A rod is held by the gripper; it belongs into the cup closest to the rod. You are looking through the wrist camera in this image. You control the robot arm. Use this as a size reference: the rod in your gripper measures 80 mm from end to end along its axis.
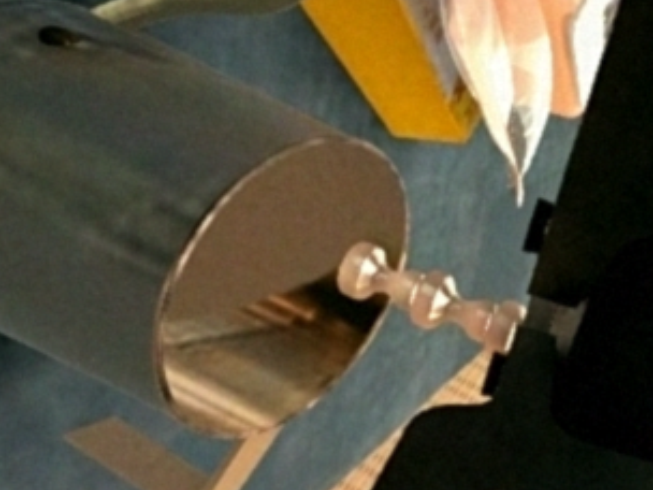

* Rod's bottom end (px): (352, 266)
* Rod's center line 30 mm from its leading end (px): (485, 321)
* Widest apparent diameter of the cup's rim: 321 px
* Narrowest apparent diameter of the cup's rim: 195 px
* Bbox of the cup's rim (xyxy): [166, 144, 406, 433]
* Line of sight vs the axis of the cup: 55 degrees
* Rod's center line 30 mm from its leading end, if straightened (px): (478, 326)
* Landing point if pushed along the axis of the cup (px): (330, 256)

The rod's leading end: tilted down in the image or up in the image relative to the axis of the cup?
Down

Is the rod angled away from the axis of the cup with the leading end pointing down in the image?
Yes

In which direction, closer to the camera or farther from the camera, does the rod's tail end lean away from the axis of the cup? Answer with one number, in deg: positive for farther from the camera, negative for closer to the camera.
6

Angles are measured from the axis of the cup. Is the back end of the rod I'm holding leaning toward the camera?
No.

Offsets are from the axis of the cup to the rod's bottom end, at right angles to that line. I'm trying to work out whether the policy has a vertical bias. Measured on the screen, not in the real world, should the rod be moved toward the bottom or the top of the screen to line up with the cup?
Bottom
